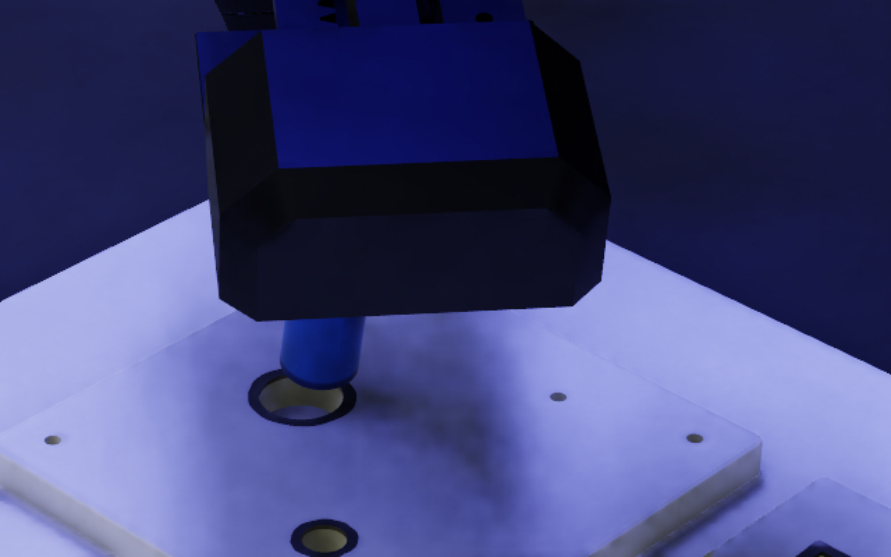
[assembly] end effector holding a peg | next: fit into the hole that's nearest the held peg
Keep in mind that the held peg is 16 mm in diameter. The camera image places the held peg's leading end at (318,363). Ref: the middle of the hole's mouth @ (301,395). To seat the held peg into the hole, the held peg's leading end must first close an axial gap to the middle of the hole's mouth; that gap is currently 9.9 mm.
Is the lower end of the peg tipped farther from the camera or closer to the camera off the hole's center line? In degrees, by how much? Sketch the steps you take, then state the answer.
If it were straight, the peg would be seen about 57° from end-on
It's seen about 45° from end-on
Its rear end leans 57 - 45 = 12° closer to the camera, so its lower end points farther from the camera
Final answer: farther, 12°
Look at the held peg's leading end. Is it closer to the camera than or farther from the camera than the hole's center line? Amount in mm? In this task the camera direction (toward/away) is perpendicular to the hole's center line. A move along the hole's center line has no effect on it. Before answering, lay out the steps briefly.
Lower end at (318,363), hole at (301,395)
Gap along the axis ≈ 9.9 mm
Pushed straight in, it lands at (318,404)
Its miss has a component of 8.7 px closer to the camera
Scale that way ≈ 2.74 px/mm
Offset = 8.7 / 2.74 = 3.2 mm
Final answer: closer, 3.2 mm
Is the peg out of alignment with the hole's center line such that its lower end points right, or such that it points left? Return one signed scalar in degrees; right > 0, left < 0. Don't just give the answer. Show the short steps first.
Lower end at (318,363)
10 mm back along its center line: (323,327)
If it were straight, that would be at (319,321)
The difference has a component of 4.3 px right
At about 5.05 px/mm, that's 4.3 / 5.05 = 0.9 mm
Its rear end leans asin(0.9 / 10) = 5° that way, so its lower end points left
Final answer: -5
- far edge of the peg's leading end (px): (319,335)
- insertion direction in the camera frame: [-0.03, 0.85, 0.52]
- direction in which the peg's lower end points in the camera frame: [-0.12, 0.72, 0.68]
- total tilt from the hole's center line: 13°
